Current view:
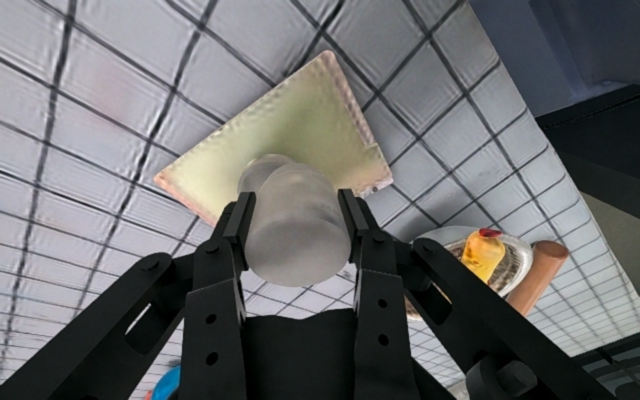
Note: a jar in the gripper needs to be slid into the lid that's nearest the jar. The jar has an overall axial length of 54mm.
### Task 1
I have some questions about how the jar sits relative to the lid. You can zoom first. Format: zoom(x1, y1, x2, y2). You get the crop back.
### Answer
zoom(180, 110, 360, 290)
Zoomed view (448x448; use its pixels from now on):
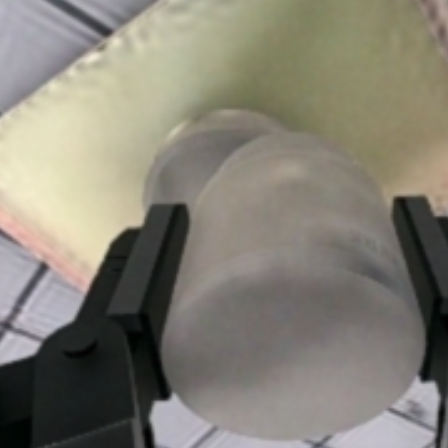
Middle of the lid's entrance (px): (235, 210)
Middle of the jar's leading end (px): (292, 205)
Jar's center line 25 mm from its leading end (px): (294, 265)
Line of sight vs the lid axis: 33.3 degrees
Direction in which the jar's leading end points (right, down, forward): [-0.10, -0.56, 0.82]
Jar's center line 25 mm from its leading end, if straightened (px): (294, 265)
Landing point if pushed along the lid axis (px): (292, 200)
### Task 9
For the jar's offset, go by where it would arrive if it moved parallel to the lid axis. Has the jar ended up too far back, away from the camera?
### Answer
No
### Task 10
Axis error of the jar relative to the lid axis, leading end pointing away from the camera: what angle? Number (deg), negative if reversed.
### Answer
+0.1
